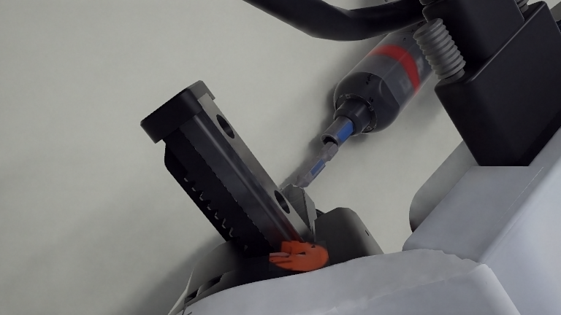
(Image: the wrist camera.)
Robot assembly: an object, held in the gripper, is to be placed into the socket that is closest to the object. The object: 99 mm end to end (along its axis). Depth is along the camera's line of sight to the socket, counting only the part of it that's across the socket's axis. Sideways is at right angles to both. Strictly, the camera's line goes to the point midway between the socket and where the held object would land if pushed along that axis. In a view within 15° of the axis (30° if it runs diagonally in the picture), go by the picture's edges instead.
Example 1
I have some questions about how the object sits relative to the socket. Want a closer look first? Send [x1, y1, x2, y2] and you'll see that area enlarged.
[280, 120, 380, 220]
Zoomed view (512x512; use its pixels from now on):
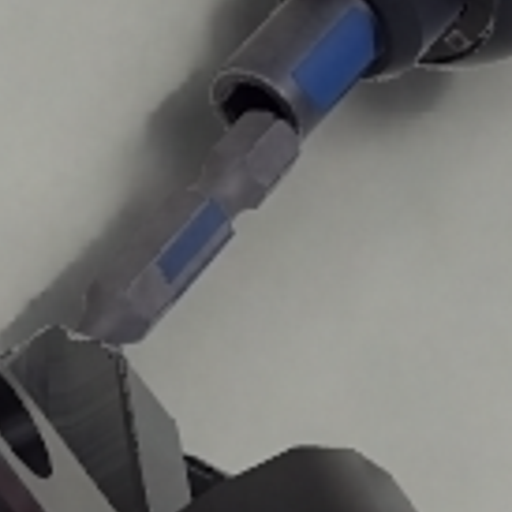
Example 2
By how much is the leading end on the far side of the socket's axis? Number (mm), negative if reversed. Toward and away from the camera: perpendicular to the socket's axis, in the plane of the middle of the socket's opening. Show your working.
Leading end at (274, 134), socket at (254, 114)
Gap along the axis ≈ 1.5 mm
Pushed straight in, it lands at (282, 124)
Its miss has a component of 10.9 px toward the camera
Scale that way ≈ 6.54 px/mm
Offset = 10.9 / 6.54 = 1.7 mm
=> -1.7
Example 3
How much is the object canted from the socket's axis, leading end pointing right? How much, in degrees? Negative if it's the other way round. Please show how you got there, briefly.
Leading end at (274, 134)
20 mm back along its center line: (152, 271)
If it were straight, that would be at (151, 271)
The difference has a component of 0.5 px right
At about 11.48 px/mm, that's 0.5 / 11.48 = 0.0 mm
Its back end leans asin(0.0 / 20) = 0° that way
=> 0
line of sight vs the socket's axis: 53 degrees
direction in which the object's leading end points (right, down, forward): [0.60, -0.61, 0.52]
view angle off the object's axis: 53 degrees
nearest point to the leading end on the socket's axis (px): (246, 123)
